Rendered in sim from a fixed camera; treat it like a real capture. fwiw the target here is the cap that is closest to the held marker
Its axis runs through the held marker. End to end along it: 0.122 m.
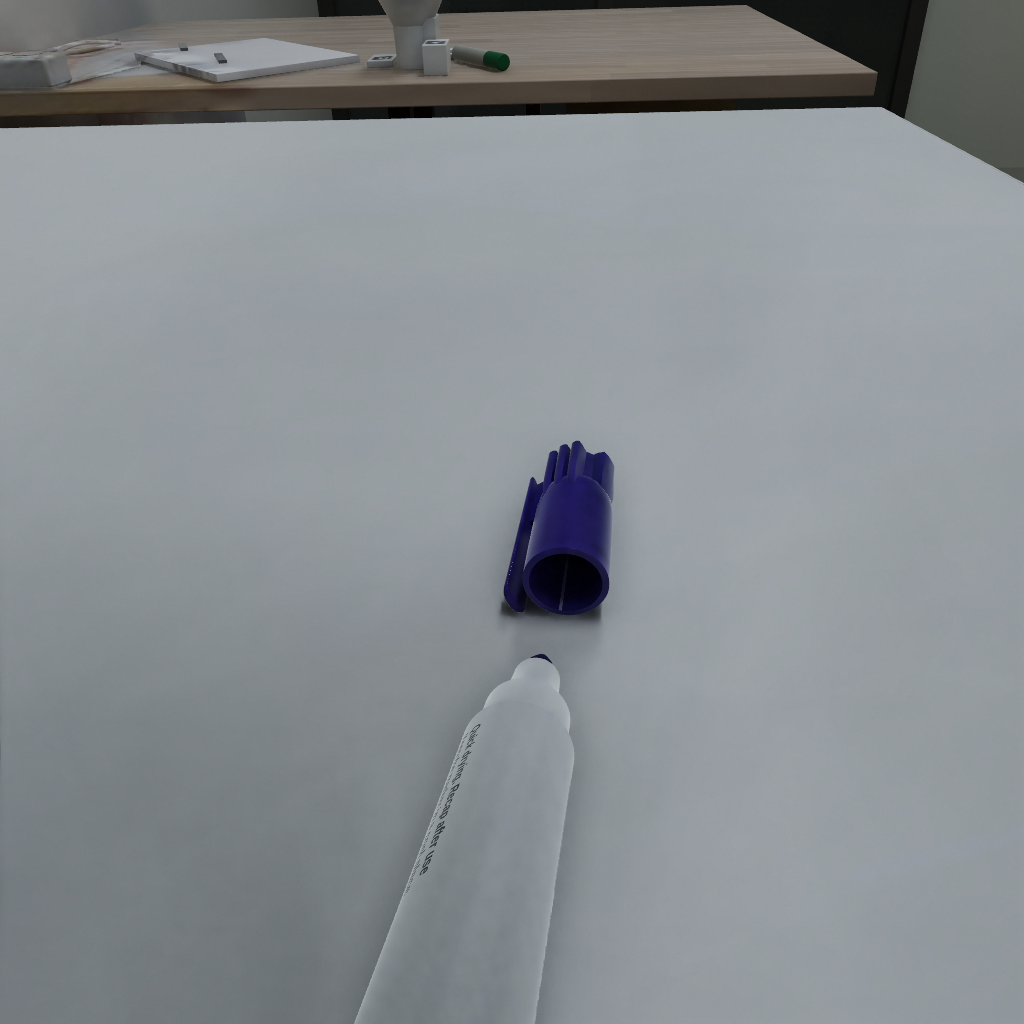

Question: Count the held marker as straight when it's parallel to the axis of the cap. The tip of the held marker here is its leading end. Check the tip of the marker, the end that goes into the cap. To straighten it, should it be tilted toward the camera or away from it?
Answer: Toward the camera
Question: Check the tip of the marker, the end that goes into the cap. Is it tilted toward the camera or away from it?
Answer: Away from it
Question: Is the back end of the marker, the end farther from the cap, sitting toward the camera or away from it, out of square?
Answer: Toward the camera
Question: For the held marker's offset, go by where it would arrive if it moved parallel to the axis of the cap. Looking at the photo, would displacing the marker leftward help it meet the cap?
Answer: No
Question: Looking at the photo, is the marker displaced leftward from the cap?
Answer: Yes
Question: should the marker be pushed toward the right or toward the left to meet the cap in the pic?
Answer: toward the right
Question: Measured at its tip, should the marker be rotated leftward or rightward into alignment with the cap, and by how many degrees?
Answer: Leftward, 2.6°
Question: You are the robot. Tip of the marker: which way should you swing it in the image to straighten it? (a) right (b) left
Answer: b
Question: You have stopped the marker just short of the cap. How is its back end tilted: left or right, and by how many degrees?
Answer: Left, 2.6°
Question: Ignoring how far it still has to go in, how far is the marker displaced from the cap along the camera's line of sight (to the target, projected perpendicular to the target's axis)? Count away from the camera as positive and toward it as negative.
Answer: +0.9 mm
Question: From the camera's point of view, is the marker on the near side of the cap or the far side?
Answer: The far side.
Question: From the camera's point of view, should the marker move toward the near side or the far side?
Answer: Toward the near side.
